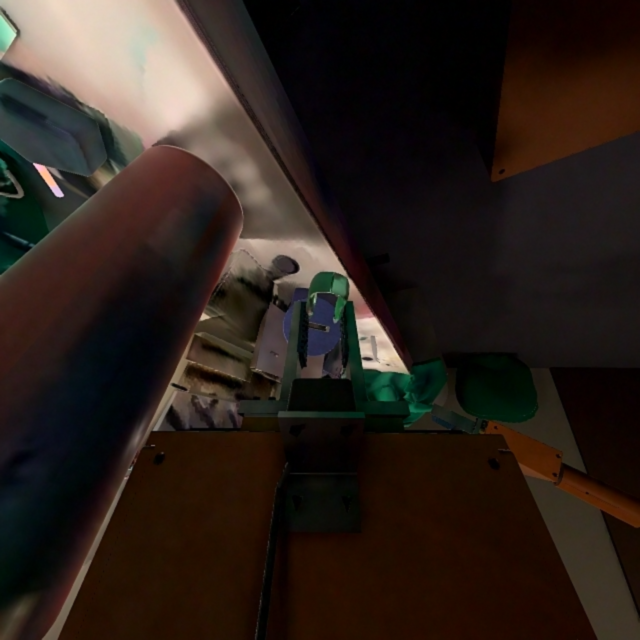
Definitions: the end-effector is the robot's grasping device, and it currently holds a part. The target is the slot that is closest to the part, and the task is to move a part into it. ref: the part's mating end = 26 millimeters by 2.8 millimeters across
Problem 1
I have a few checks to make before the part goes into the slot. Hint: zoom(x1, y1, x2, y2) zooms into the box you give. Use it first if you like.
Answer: zoom(280, 260, 380, 360)
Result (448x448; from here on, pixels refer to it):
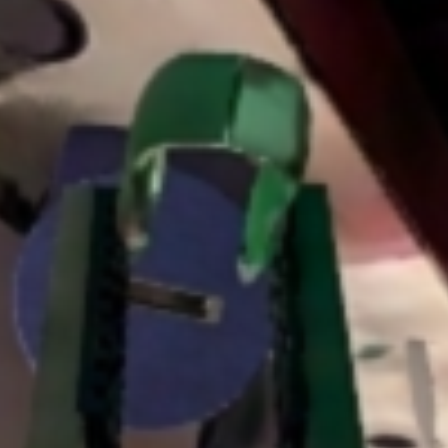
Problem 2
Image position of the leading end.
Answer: [187, 274]
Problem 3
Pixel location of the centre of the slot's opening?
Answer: [149, 295]
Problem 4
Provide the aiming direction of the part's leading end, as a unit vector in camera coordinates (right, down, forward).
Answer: [-0.02, 0.14, 0.99]
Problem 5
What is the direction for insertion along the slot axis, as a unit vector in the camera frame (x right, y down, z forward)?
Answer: [-0.13, 0.16, 0.98]
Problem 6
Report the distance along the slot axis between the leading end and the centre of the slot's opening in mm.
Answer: Hard to tell when looking along the axis: about 4 to 27 mm. A look from the side would settle it.
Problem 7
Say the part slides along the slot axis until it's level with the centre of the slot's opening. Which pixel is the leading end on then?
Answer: [175, 288]
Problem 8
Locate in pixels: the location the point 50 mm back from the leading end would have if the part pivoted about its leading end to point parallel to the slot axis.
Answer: [229, 227]
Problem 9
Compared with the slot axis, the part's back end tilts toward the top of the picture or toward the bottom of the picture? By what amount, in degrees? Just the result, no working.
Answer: Down, 1 deg
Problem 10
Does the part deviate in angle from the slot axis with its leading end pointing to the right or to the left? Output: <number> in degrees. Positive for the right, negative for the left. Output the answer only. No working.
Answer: +6
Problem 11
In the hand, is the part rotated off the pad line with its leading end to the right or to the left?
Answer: Left
